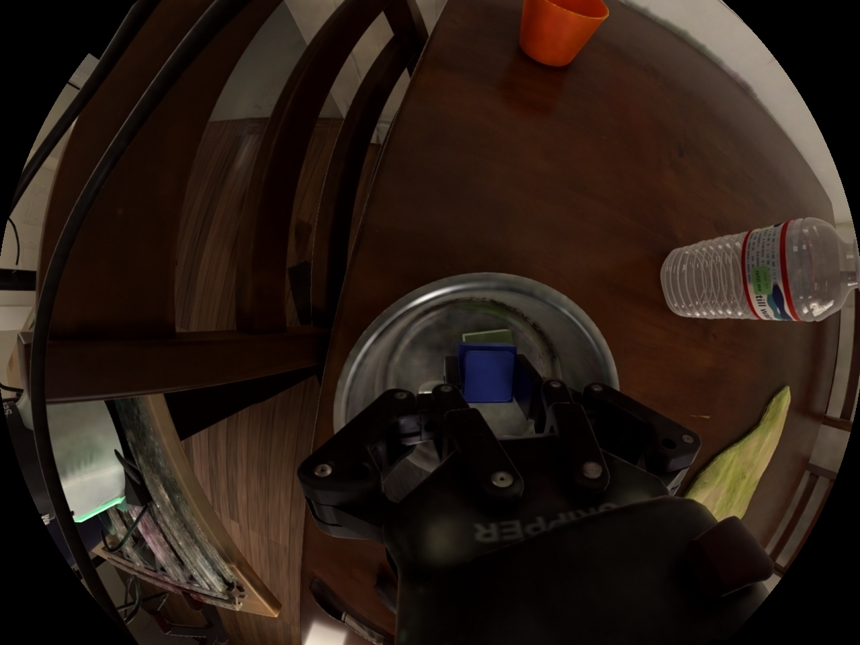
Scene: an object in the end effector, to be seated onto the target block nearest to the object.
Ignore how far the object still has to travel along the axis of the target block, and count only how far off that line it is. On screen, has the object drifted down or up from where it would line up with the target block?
Down
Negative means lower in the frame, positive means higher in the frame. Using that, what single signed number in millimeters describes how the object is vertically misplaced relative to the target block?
-3.9 mm
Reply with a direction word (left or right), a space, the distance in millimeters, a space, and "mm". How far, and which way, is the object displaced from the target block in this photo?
left 9.2 mm
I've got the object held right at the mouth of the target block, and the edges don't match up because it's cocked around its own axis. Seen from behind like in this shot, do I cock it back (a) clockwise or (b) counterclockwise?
b
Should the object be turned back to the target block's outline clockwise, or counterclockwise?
counterclockwise
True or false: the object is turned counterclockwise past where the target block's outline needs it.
False
